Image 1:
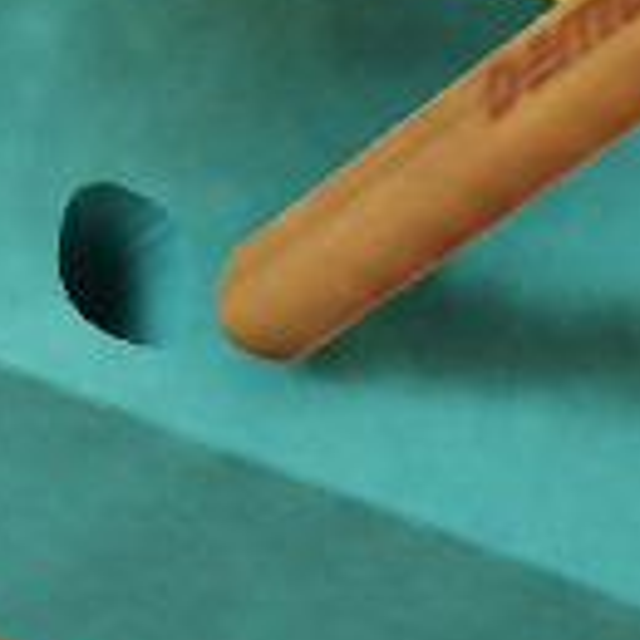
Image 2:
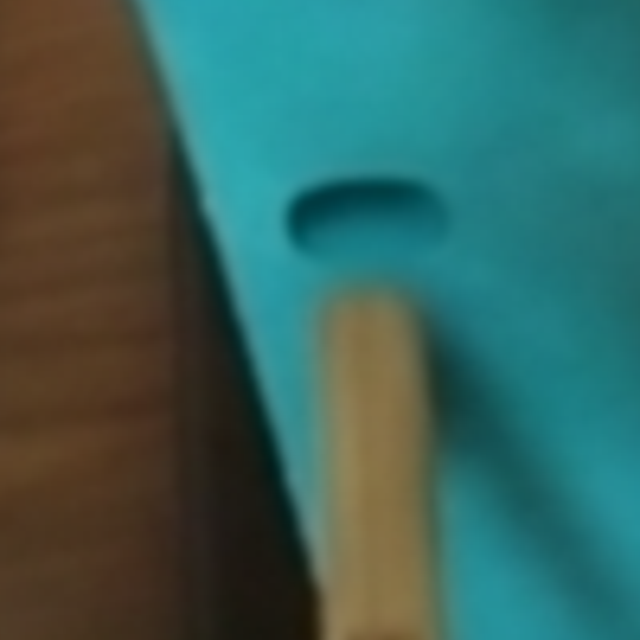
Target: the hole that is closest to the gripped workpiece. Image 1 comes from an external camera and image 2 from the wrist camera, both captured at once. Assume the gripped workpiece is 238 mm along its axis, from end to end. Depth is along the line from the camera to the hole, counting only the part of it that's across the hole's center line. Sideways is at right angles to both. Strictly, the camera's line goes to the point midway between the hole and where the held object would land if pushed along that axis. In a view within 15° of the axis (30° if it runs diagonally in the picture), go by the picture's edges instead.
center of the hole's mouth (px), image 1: (127, 265)
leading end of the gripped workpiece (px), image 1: (256, 312)
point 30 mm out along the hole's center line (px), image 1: (432, 54)
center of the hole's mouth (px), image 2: (367, 221)
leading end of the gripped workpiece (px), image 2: (368, 306)
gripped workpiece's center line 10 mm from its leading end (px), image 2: (374, 414)
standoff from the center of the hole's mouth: 1.4 mm
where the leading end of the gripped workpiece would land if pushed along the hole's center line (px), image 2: (367, 291)
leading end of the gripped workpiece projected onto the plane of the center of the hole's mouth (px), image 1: (243, 320)
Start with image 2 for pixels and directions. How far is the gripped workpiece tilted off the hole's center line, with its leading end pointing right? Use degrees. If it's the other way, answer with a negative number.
1
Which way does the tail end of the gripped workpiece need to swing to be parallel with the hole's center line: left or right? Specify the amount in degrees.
1° right
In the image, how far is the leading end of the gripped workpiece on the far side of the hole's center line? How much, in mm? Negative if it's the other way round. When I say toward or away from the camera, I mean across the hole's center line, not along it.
8.5
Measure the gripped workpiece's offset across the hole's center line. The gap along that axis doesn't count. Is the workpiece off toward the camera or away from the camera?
away from the camera
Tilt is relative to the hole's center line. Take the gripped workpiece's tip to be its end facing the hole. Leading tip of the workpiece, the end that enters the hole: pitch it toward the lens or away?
Toward the lens
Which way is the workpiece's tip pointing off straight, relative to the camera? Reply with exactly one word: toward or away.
away
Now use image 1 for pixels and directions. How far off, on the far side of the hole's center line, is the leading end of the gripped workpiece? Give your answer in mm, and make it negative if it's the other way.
5.3
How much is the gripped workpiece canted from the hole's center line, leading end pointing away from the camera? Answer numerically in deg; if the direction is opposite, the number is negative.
3
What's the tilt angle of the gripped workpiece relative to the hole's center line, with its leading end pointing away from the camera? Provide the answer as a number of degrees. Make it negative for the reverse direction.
3
